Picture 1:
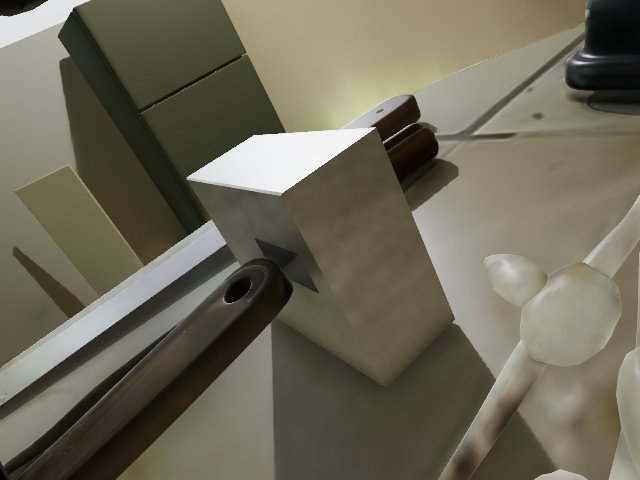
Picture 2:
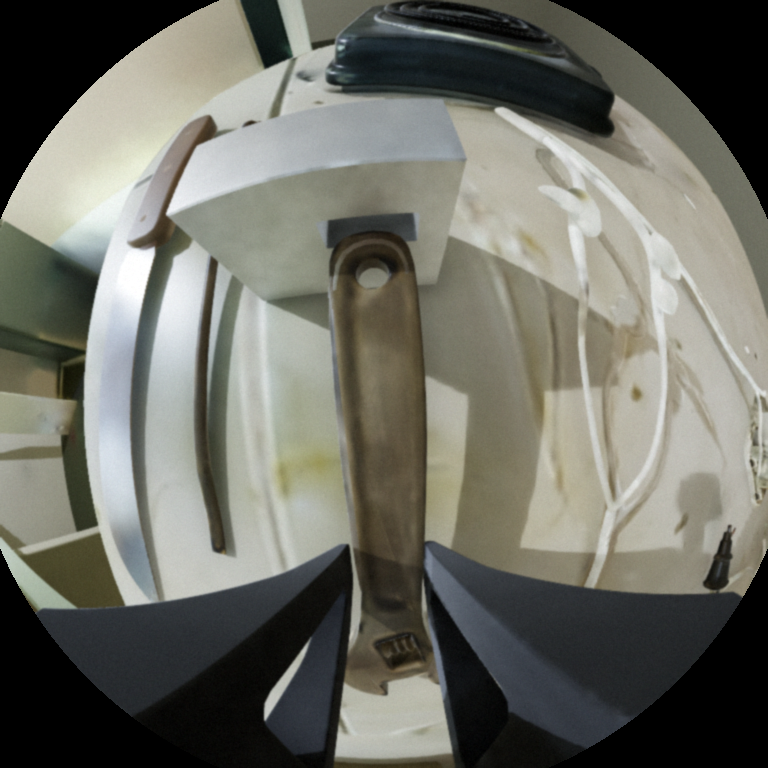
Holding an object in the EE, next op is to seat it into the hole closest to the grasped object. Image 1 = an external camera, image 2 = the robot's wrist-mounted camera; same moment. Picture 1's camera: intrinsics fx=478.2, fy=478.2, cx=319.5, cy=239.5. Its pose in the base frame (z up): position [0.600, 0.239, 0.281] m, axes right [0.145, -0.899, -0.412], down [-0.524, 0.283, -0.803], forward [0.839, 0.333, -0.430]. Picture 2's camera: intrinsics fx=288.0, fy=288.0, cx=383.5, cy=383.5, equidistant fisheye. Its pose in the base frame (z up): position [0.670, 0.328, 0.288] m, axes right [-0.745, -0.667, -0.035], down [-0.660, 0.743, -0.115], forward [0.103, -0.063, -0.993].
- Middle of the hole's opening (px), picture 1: (284, 263)
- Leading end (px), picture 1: (278, 268)
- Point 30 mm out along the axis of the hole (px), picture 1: (196, 331)
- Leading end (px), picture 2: (370, 236)
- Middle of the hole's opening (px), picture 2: (369, 230)
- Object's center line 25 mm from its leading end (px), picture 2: (374, 323)
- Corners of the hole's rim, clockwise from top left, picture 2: (314, 222), (419, 212), (417, 241), (326, 248)
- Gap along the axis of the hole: 2 mm
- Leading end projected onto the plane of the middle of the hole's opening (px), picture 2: (370, 230)
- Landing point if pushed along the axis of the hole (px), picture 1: (284, 263)
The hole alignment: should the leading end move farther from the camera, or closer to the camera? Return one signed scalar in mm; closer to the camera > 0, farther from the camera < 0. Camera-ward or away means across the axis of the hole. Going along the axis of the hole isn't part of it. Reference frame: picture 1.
0
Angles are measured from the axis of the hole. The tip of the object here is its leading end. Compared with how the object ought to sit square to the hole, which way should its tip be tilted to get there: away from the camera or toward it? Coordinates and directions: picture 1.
Away from the camera
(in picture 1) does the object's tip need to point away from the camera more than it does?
yes
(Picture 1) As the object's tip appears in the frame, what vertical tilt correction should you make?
Tip tilted down
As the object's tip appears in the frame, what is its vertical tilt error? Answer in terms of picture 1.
Tip tilted up
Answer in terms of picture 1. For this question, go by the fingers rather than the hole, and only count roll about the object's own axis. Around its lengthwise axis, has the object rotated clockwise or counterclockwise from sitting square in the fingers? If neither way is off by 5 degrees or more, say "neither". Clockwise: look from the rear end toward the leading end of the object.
neither
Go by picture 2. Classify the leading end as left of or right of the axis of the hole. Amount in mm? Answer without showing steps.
0 mm
